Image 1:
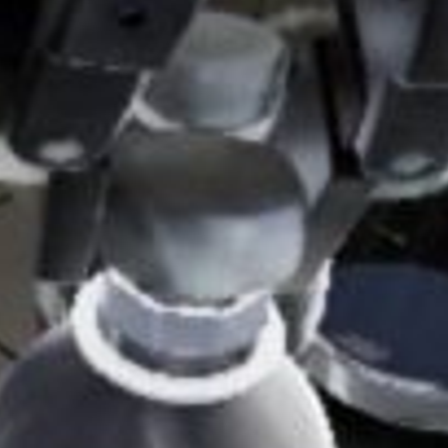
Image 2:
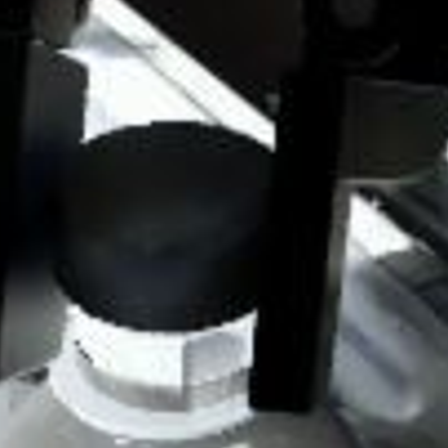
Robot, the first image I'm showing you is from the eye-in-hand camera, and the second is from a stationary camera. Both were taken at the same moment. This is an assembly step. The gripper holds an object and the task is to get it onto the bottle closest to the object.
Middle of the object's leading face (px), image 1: [192, 242]
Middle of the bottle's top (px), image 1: [188, 262]
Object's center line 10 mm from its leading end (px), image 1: [201, 176]
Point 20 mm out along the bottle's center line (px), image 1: [206, 140]
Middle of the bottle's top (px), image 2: [176, 284]
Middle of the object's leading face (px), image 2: [177, 255]
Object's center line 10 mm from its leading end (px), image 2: [172, 189]
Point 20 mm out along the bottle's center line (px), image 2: [174, 141]
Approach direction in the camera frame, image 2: [-0.13, 0.85, 0.51]
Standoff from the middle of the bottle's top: 4.0 mm
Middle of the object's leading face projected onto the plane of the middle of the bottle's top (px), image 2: [177, 281]
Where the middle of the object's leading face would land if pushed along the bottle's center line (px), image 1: [189, 265]
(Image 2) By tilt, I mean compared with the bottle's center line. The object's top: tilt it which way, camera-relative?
Away from the camera.
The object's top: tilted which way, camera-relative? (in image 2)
Toward the camera.
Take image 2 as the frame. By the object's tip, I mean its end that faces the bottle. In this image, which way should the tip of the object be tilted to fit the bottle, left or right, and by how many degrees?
Left, 3 degrees
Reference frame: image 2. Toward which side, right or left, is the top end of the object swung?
left
